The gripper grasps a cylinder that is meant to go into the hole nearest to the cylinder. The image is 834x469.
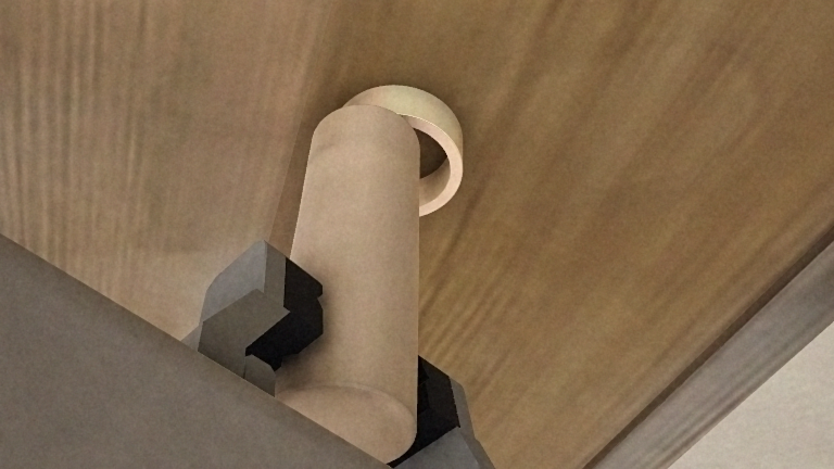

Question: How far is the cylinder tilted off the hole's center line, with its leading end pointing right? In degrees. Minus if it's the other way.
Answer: -1

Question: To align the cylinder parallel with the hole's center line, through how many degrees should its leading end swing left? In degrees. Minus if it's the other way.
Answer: -1

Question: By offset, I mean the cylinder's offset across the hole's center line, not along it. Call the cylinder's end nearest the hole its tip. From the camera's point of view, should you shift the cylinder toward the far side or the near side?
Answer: The far side

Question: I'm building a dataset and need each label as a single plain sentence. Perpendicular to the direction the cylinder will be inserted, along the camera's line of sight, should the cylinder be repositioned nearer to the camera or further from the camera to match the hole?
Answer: It should be repositioned further from the camera.

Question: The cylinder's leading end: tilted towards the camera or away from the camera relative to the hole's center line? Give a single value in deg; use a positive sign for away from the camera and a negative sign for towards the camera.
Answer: 1

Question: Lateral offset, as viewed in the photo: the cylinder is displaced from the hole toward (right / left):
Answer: Left

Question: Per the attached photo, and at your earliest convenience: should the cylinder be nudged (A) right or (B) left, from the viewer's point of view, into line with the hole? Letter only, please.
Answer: A

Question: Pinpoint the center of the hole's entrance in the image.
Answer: (394,169)

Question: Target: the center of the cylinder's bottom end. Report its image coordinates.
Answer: (366,147)

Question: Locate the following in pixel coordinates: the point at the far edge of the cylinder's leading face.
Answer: (361,189)

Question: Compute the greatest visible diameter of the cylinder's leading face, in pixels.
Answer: 108 px

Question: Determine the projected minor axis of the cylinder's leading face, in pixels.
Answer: 85 px

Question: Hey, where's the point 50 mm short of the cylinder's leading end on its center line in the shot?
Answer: (350,280)

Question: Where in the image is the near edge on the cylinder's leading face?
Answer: (370,102)

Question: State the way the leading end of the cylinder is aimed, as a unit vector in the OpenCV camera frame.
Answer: [0.02, -0.68, 0.73]

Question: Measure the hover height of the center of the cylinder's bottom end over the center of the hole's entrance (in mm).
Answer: 7.0 mm

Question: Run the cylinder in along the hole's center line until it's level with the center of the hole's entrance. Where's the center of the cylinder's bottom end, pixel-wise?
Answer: (368,132)
